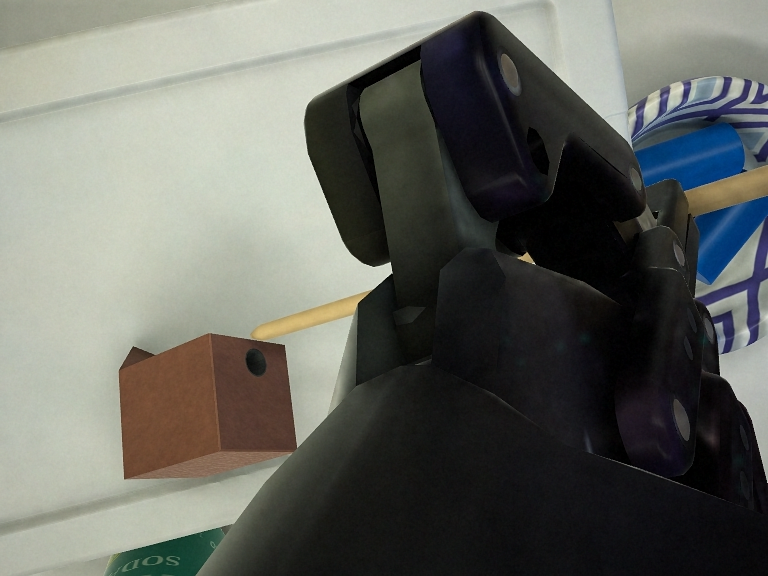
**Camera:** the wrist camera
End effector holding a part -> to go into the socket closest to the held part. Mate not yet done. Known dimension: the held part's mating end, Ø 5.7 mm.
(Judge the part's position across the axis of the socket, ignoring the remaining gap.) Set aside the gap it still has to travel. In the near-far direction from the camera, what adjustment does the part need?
Move it farther from the camera.

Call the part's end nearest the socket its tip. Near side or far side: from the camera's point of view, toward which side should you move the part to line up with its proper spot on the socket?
Far side

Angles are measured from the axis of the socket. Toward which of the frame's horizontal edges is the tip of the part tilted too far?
Toward the top edge

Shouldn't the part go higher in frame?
No

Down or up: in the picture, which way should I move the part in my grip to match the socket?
down

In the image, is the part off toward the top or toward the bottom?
Top

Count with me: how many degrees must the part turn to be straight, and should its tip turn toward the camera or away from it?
4 degrees, toward the camera.
